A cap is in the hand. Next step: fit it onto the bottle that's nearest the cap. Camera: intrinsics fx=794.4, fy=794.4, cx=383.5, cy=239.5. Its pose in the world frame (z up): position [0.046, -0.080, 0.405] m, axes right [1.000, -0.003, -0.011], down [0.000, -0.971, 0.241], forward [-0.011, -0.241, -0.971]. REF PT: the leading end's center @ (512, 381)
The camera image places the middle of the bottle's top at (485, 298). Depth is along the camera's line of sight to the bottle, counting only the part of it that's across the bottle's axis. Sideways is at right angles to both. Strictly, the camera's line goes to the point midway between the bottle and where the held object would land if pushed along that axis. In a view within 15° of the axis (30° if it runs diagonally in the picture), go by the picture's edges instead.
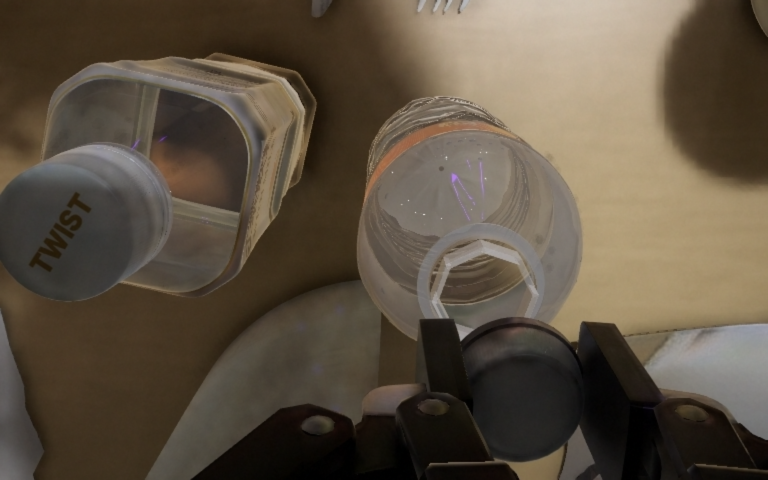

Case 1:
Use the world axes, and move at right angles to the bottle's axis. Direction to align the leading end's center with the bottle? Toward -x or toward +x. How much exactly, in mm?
-x, 4 mm
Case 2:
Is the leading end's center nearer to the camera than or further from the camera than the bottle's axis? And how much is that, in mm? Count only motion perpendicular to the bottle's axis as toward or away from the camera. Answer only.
Further, 14 mm
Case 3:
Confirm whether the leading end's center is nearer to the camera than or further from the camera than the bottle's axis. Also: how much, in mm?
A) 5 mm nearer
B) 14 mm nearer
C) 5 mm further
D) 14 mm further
D
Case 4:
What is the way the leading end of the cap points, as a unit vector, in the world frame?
[-0.02, 0.07, -1.00]
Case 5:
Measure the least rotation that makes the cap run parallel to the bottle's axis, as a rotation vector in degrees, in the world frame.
[-4, -1, 0]
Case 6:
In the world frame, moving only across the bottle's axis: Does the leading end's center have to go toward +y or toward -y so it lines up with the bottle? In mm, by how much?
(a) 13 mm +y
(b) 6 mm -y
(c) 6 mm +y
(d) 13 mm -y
a
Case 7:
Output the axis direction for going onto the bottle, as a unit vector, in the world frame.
[0.00, 0.00, -1.00]
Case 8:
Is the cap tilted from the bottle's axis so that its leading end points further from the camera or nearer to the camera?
Nearer
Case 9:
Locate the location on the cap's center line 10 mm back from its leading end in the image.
(520, 405)
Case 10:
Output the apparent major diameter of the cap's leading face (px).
138 px
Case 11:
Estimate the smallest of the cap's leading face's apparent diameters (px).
124 px
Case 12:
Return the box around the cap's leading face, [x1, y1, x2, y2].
[444, 317, 581, 442]
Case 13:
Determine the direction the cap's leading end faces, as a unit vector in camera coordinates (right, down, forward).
[-0.01, -0.31, 0.95]
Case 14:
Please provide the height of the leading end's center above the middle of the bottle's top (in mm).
17 mm
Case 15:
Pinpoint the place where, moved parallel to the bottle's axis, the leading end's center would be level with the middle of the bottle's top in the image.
(502, 351)
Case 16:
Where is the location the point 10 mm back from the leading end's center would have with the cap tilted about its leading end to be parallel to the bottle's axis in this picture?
(520, 401)
